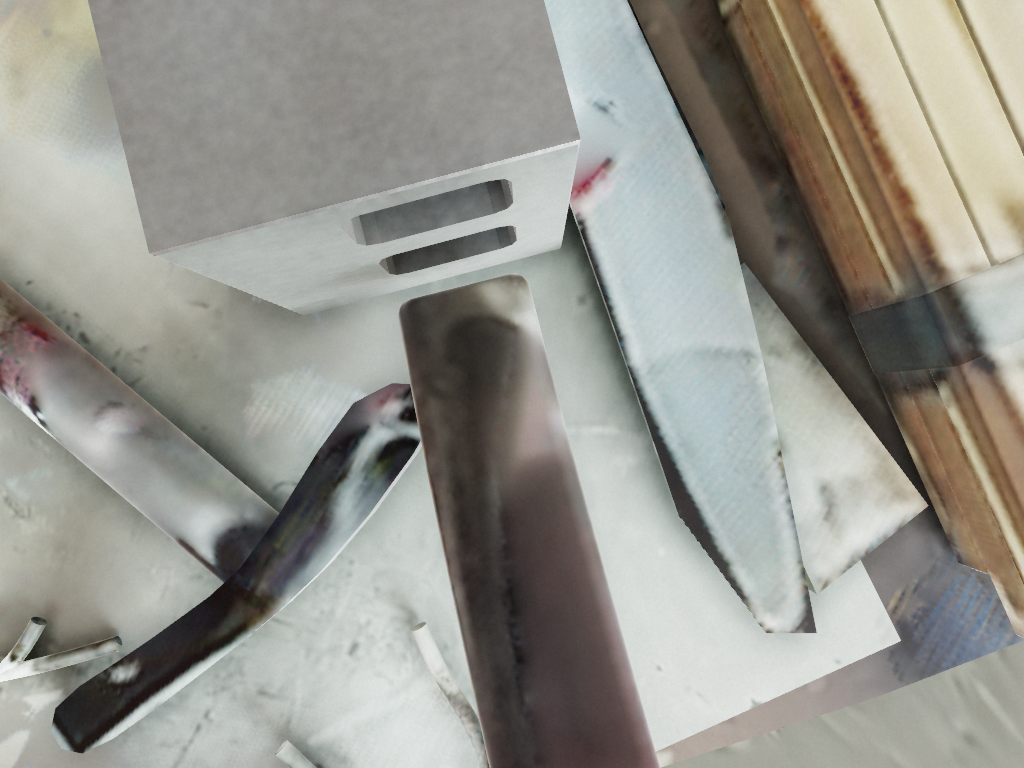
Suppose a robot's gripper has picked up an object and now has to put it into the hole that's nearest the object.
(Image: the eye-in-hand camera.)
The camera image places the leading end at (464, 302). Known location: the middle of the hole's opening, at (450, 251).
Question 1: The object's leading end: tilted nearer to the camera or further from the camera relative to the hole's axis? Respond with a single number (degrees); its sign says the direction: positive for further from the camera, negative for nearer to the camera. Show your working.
If it were straight, the object would be seen about 81° from end-on
It's seen about 64° from end-on
Its tail end leans 81 - 64 = 17° nearer to the camera, so its leading end points further from the camera
Answer: 17
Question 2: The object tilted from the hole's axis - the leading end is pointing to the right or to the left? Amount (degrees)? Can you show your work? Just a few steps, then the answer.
Leading end at (464, 302)
50 mm back along its center line: (515, 508)
If it were straight, that would be at (517, 509)
The difference has a component of 1.5 px to the left
At about 4.48 px/mm, that's 1.5 / 4.48 = 0.3 mm
Its tail end leans asin(0.3 / 50) = 0° that way
Answer: 0°
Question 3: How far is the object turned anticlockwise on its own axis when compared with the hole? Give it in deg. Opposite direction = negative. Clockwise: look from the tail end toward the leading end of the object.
-3
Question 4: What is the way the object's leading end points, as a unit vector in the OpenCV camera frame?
[-0.24, -0.91, 0.33]
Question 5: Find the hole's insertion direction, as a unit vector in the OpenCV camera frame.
[-0.25, -0.97, 0.04]
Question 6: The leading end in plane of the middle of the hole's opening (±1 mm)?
no
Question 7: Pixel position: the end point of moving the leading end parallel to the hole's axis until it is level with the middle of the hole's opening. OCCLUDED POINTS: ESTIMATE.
(450, 249)
